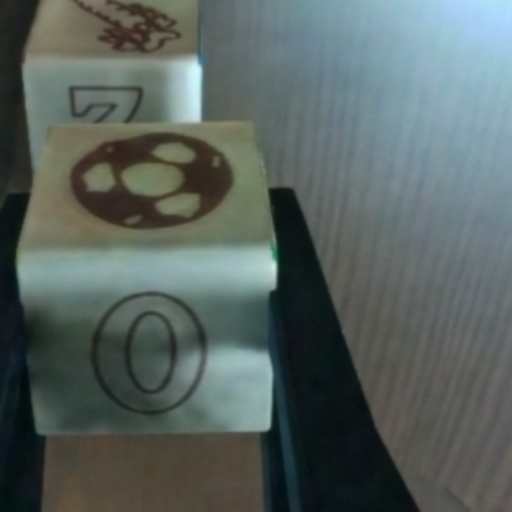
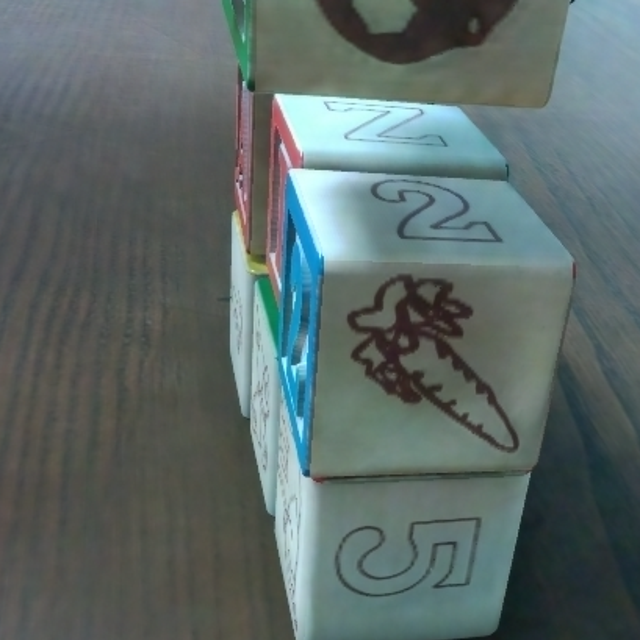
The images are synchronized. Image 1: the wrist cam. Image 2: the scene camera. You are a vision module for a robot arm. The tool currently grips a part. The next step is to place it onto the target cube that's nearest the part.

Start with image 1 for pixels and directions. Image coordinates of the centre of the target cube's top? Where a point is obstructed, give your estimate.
[114, 131]
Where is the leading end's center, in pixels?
[155, 201]
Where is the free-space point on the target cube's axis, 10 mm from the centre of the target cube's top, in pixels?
[109, 169]
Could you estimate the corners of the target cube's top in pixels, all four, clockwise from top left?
[19, 59], [203, 61], [200, 196], [32, 195]
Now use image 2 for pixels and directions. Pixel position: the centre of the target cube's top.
[425, 210]
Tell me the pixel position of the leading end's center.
[375, 57]
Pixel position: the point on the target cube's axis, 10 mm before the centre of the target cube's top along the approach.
[435, 127]
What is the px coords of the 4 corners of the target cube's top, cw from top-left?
[285, 162], [508, 176], [581, 262], [316, 254]
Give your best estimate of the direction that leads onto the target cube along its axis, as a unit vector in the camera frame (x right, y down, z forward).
[-0.15, 0.83, 0.54]
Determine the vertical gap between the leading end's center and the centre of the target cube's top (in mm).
17.1 mm
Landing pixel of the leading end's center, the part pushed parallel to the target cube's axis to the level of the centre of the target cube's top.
[361, 207]
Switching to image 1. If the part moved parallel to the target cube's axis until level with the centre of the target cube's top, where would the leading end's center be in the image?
[159, 132]
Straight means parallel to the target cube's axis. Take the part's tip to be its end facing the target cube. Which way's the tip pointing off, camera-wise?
Away from the camera.
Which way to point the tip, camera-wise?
Toward the camera.
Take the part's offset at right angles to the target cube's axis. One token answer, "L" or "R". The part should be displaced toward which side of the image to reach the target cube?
L
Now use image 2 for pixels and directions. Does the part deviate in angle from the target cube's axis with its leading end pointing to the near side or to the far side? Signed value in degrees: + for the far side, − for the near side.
5
